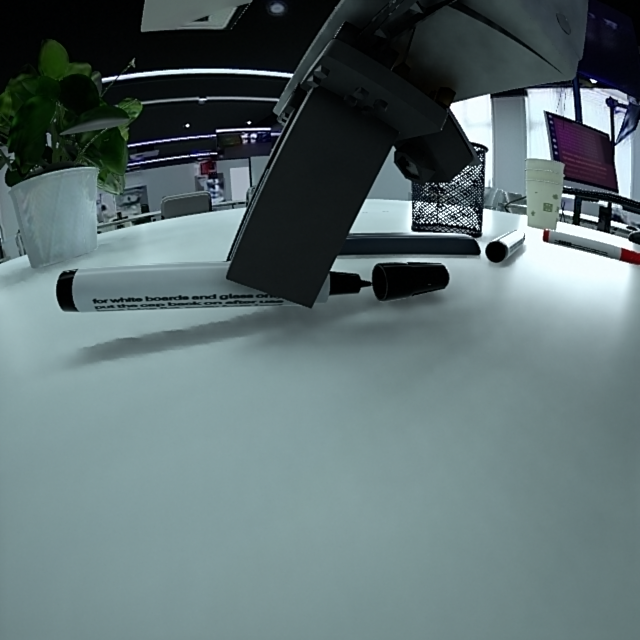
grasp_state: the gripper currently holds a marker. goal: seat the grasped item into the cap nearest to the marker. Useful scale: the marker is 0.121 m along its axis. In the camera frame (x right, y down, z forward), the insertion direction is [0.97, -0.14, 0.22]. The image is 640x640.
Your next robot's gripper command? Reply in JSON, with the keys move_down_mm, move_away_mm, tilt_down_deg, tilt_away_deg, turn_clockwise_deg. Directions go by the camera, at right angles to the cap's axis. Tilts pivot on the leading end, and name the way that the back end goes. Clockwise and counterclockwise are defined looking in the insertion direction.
{"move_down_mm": -0.1, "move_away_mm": 0.3, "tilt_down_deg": 6, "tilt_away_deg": 3, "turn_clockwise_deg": 0}
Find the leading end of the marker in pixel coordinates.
(370, 283)
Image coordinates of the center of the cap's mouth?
(379, 282)
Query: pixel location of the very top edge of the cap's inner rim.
(377, 266)
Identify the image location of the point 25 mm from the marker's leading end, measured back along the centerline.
(310, 283)
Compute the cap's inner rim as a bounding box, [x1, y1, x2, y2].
[372, 266, 386, 298]
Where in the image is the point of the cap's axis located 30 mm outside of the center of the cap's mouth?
(307, 290)
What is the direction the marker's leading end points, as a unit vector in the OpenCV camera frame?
[0.96, -0.03, 0.29]
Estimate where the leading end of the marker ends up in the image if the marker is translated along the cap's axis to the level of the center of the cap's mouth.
(379, 282)
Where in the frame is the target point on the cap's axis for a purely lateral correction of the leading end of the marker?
(370, 283)
